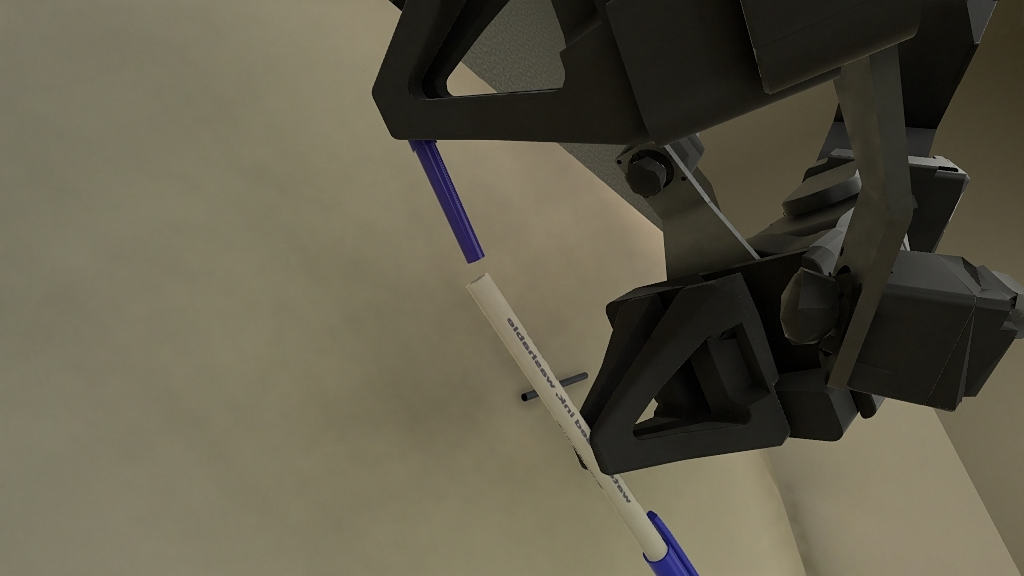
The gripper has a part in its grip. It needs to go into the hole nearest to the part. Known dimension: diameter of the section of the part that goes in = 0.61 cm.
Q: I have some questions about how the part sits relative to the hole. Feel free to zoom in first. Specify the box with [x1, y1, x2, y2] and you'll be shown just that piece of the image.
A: [390, 180, 530, 320]
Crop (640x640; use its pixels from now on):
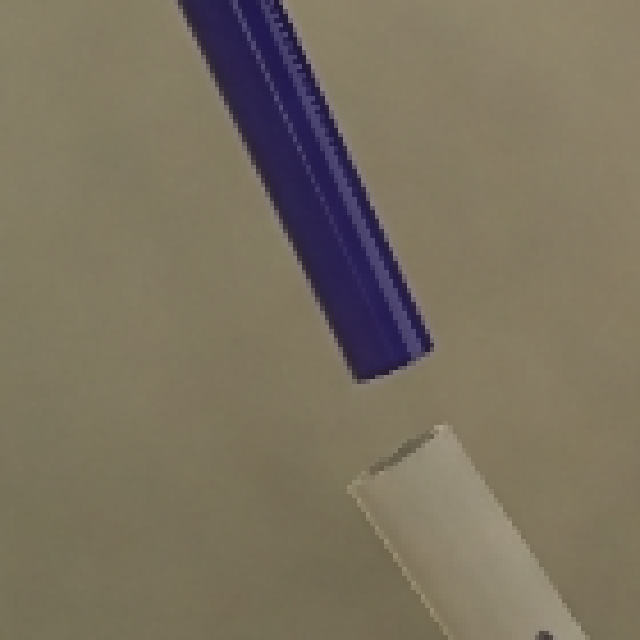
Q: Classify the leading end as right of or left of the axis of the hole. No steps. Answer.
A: right
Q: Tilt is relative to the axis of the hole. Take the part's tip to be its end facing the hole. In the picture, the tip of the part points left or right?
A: left
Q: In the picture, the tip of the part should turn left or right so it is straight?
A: right
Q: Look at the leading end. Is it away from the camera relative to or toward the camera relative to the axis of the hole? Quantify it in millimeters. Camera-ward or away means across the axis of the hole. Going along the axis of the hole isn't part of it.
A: Unclear from this view: probably between 7.0 mm toward and 8.0 mm away. I'd look again from closer, or from another side.
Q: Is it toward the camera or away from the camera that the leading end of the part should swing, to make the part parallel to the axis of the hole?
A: toward
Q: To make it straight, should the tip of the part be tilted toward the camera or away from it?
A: The tip should be tilted 6° toward the camera.
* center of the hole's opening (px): (397, 456)
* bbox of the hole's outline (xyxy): [357, 429, 438, 482]
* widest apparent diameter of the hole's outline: 96 px
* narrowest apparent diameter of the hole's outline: 9 px
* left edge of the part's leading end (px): (354, 382)
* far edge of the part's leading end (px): (390, 357)
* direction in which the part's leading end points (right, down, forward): [0.39, 0.89, 0.25]
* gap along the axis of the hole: 5.7 mm
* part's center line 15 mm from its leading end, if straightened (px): (271, 177)
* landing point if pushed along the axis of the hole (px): (439, 432)
